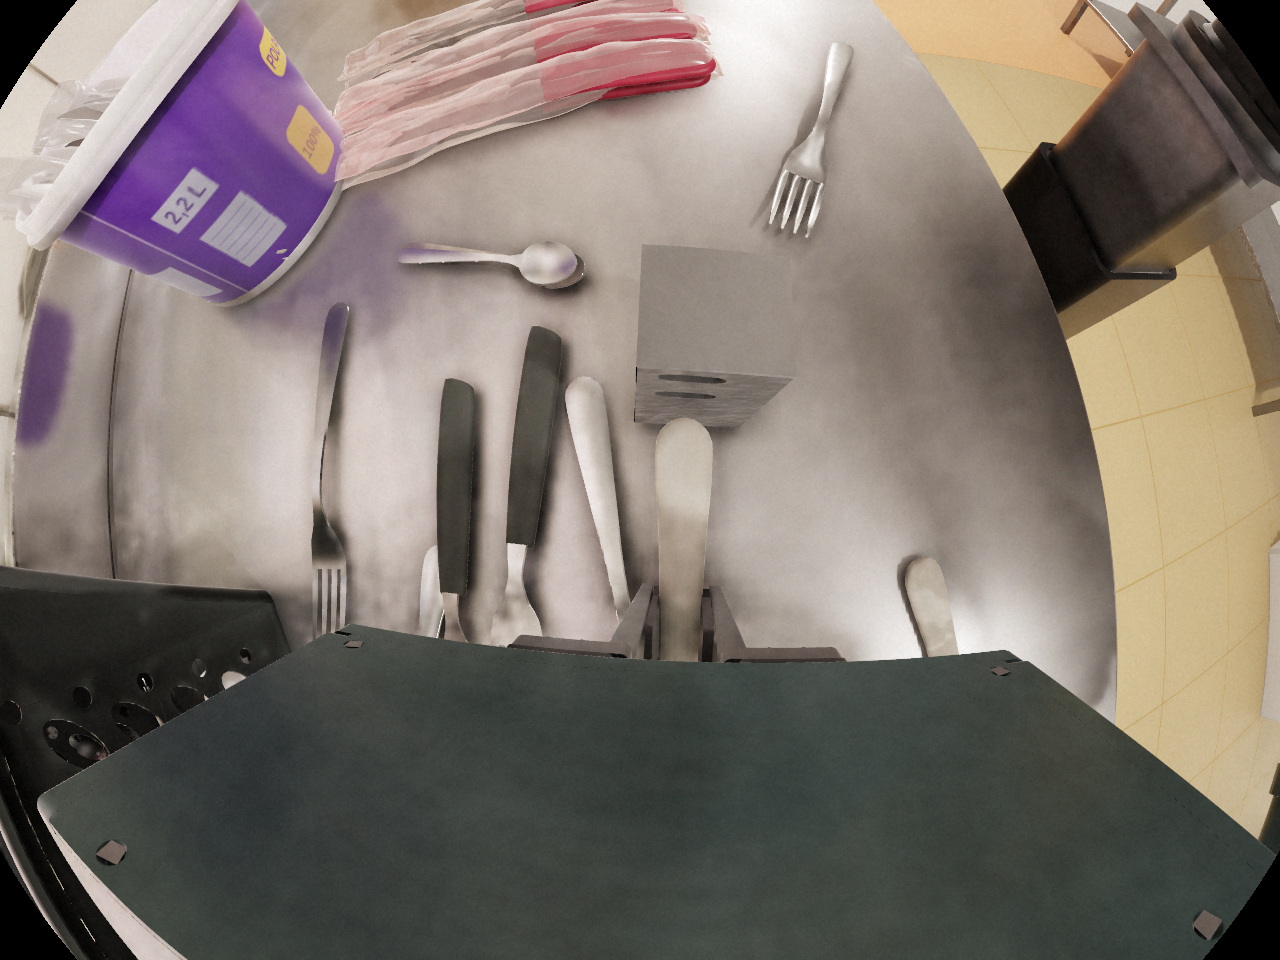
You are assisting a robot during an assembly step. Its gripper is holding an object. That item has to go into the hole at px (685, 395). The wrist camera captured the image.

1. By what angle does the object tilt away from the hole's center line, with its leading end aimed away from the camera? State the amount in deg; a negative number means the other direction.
-3
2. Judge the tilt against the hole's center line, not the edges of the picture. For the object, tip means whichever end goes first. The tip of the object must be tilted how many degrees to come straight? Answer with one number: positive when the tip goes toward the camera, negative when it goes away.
-3°
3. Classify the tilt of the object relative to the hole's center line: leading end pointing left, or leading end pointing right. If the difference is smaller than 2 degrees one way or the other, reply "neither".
neither
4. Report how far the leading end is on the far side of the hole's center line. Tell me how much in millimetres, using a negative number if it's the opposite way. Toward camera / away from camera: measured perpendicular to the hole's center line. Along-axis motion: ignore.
+7
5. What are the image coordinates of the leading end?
(684, 417)
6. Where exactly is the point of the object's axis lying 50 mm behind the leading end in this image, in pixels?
(681, 566)
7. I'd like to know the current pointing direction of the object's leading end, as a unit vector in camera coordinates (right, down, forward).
[0.02, -1.00, 0.03]
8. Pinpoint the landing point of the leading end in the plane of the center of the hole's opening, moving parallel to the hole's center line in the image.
(685, 400)
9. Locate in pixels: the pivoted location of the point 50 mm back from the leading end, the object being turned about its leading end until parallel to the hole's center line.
(679, 567)
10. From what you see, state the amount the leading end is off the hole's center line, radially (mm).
7 mm
